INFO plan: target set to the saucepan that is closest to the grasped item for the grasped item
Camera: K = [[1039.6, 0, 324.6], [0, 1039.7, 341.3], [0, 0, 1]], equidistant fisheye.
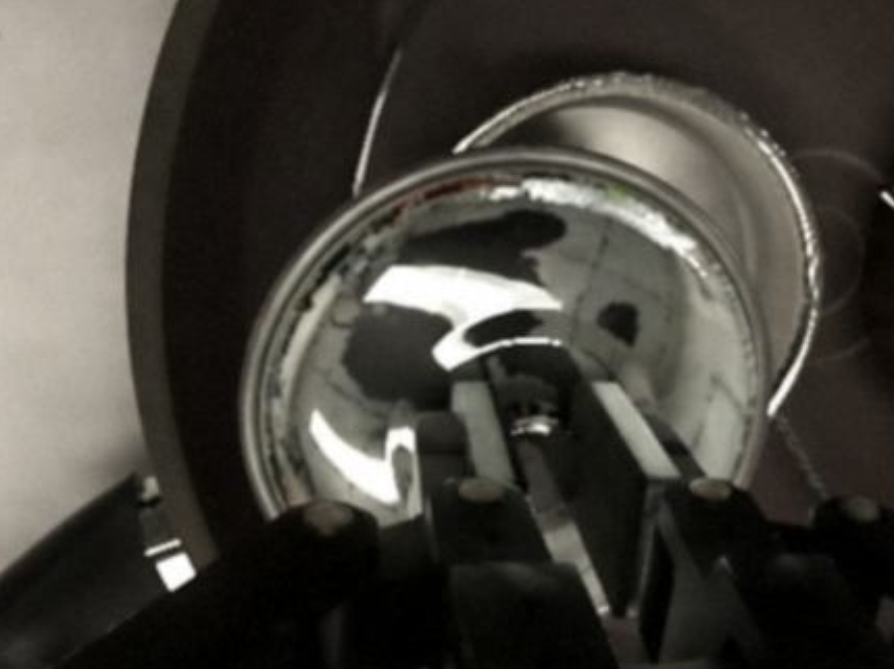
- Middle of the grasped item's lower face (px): (514, 413)
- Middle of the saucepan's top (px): (618, 304)
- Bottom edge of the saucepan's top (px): (597, 511)
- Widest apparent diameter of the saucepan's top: 451 px
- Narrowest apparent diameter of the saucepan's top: 413 px
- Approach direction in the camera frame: [0.00, -0.31, 0.95]
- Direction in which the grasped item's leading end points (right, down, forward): [0.00, -0.35, 0.94]
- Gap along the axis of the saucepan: 43.7 mm
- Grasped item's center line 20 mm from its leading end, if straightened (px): (535, 462)
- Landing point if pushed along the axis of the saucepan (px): (479, 335)
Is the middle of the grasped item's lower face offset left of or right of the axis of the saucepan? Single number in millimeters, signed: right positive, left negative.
-30.2
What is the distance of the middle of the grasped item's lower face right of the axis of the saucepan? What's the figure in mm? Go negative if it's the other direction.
-30.2
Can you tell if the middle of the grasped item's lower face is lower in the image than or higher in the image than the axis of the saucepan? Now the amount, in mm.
Lower, 7.1 mm
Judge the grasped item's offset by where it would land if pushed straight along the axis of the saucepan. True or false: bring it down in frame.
False
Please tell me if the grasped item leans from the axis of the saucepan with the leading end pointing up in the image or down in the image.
Up
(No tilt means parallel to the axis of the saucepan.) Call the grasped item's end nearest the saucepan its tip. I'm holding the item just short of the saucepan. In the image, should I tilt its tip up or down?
Down
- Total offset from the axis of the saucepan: 31.0 mm
